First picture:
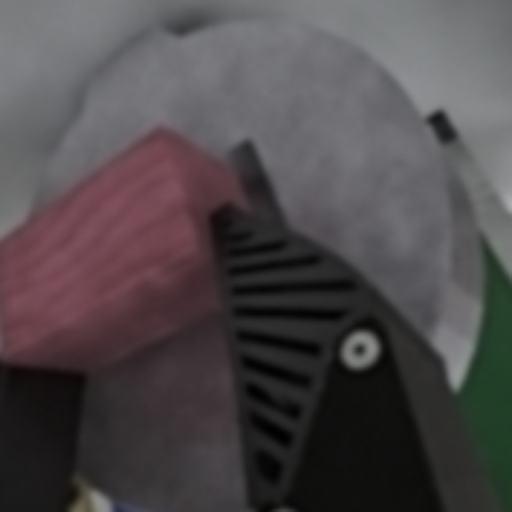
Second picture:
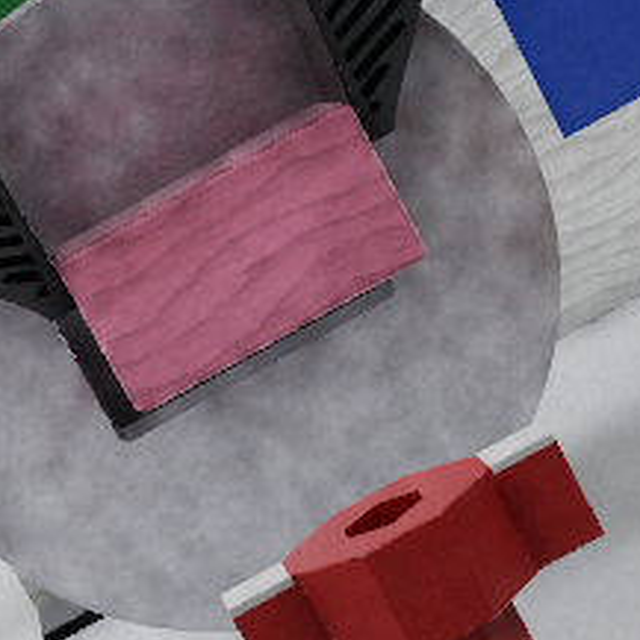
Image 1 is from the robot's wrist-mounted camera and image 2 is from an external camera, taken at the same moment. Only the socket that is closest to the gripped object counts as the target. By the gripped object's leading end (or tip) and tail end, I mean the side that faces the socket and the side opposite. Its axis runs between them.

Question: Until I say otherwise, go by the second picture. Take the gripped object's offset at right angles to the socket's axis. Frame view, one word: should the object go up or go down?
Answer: down
